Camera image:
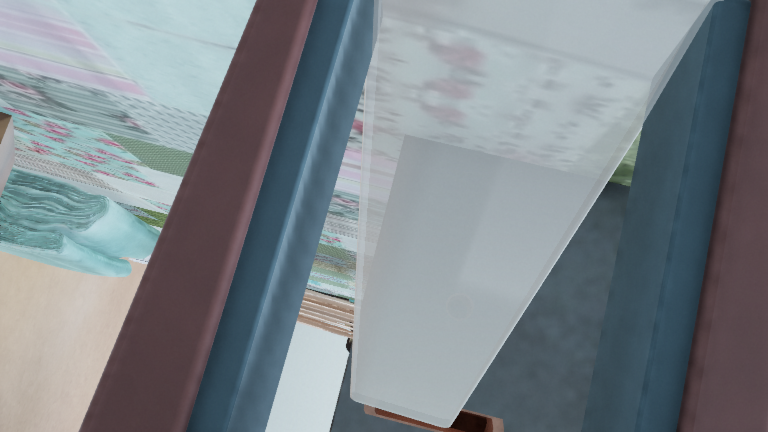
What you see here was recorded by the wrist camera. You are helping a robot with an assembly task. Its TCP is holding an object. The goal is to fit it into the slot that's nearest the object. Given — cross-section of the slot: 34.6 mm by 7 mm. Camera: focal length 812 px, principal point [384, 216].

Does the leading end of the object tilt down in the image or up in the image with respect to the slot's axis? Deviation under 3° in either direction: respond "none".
Down

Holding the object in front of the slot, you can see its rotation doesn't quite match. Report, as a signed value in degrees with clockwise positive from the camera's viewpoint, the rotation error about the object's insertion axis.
+2 degrees

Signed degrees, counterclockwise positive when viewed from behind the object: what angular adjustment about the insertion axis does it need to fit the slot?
+2

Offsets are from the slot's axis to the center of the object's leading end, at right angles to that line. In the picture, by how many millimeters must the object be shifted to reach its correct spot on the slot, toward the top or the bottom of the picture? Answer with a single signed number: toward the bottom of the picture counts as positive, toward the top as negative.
+1.6 mm

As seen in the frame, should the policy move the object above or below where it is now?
Below

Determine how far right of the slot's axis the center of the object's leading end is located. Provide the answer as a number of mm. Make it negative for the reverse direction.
-9.7

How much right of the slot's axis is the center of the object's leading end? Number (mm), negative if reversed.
-9.7

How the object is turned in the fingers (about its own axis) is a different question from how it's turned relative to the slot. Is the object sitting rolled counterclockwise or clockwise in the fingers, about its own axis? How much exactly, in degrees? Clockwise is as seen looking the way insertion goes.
Clockwise, 1°

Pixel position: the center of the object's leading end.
[399, 411]

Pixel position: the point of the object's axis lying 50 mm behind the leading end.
[415, 361]

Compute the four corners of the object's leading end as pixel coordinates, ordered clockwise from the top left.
[353, 392], [449, 421], [447, 429], [351, 400]

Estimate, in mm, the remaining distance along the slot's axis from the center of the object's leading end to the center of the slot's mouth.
Can't tell exactly from nearly end-on: about 0 to 18 mm. A side view would help.

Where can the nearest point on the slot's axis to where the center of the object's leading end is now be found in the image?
[434, 417]

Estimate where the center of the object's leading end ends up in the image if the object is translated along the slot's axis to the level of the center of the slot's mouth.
[400, 410]
